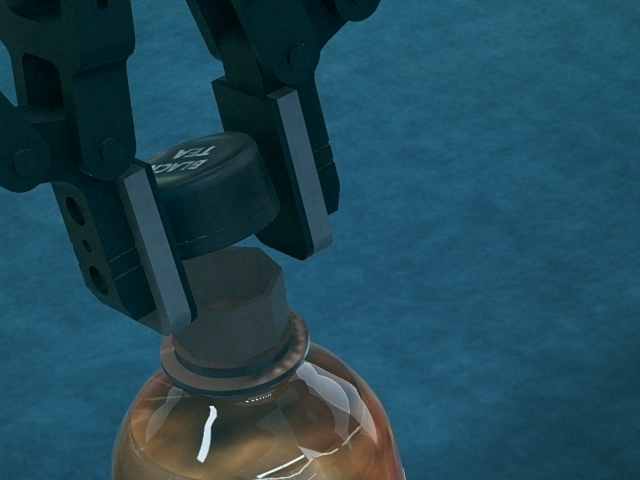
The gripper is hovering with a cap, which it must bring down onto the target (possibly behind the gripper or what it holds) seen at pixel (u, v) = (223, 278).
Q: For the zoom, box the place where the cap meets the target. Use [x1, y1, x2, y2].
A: [90, 120, 360, 390]
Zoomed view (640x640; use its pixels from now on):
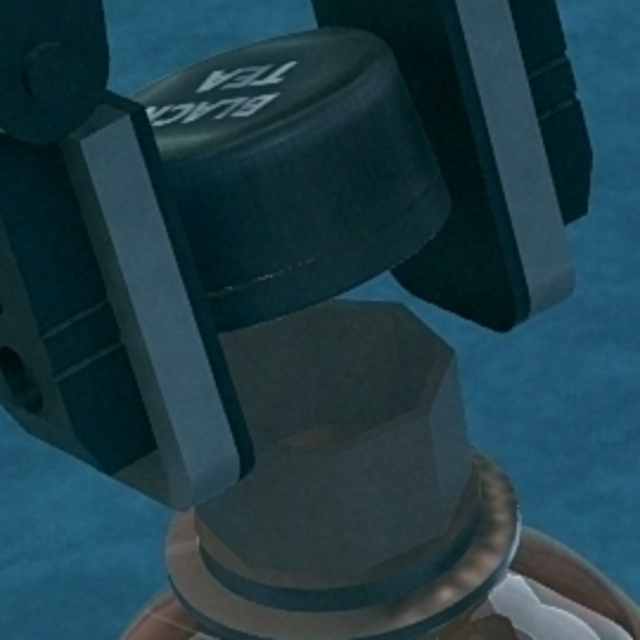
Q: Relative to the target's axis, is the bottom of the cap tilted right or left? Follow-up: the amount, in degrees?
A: 11° right
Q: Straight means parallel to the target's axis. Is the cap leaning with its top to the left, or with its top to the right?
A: Top to the left
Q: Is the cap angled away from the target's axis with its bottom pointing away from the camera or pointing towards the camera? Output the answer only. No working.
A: Towards
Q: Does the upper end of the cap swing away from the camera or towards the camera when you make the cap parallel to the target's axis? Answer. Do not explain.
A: Towards
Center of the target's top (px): [316, 375]
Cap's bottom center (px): [290, 261]
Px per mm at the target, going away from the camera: 6.6
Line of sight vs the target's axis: 55°
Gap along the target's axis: 12.5 mm
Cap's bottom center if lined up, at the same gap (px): [297, 259]
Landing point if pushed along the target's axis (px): [309, 377]
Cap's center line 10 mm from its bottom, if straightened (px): [274, 166]
